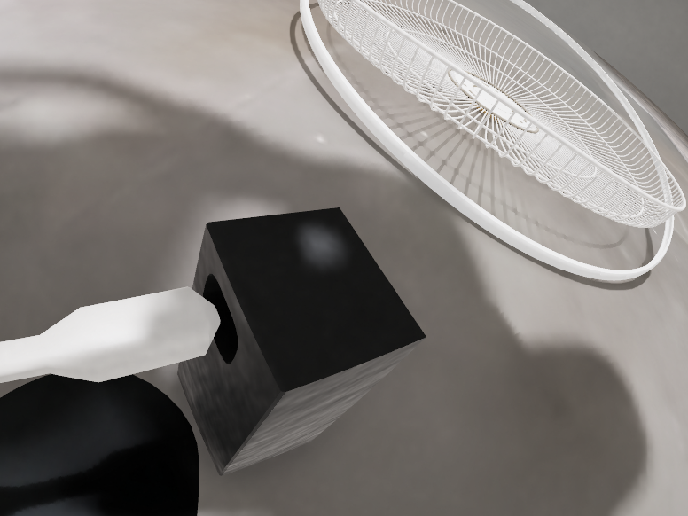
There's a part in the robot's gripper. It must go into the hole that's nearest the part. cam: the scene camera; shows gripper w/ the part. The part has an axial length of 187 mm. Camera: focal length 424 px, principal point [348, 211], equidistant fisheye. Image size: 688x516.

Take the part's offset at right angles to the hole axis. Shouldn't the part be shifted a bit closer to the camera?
No
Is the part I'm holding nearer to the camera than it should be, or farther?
It's nearer than it should be.
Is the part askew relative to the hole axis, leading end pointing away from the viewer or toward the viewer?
away
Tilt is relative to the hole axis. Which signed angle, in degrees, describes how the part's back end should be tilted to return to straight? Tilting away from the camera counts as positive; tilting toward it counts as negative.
+2°
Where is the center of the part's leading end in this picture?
[215, 316]
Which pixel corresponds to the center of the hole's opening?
[218, 319]
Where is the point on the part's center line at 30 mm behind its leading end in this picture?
[55, 352]
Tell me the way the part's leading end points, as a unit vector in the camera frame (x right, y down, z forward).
[0.75, -0.11, 0.65]
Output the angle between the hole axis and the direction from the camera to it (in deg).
72°
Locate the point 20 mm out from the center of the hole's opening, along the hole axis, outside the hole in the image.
[121, 339]
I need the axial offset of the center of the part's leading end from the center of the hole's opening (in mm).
2.3 mm
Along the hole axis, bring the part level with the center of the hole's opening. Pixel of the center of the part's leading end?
[226, 314]
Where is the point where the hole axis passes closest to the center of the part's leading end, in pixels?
[207, 322]
